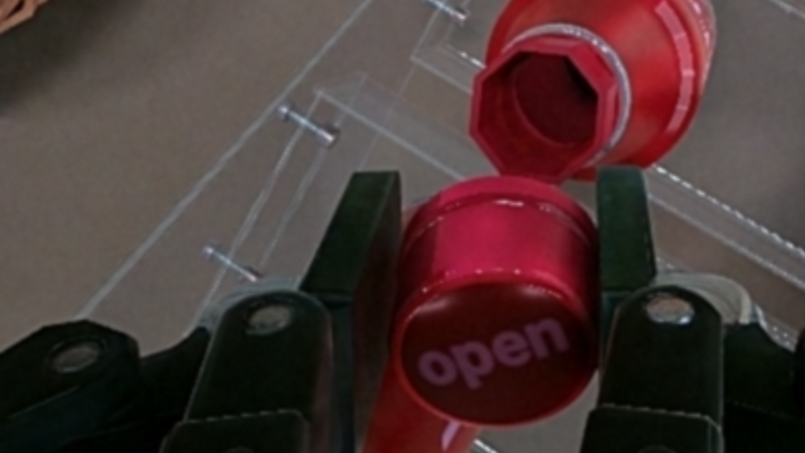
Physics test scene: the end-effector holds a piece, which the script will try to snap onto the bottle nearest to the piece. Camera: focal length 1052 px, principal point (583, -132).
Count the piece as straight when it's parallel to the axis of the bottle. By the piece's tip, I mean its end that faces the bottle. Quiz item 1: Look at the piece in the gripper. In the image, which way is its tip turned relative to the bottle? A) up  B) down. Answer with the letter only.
A
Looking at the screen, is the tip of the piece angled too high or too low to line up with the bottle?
Too high
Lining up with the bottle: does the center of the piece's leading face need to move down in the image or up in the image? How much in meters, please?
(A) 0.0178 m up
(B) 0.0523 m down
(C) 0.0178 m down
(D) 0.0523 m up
A
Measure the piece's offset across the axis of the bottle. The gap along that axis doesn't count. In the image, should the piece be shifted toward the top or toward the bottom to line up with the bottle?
Toward the top
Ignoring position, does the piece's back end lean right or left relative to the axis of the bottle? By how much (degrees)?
Right, 9°
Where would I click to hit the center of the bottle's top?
(537, 112)
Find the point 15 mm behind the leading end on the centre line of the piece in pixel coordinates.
(496, 340)
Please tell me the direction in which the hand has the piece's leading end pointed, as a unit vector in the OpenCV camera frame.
[-0.02, -0.37, 0.93]
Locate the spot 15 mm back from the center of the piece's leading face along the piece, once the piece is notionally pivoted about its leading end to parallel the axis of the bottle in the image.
(475, 290)
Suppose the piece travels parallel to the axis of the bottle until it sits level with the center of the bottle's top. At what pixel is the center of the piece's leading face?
(529, 223)
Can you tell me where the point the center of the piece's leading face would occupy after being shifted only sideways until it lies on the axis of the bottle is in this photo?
(510, 132)
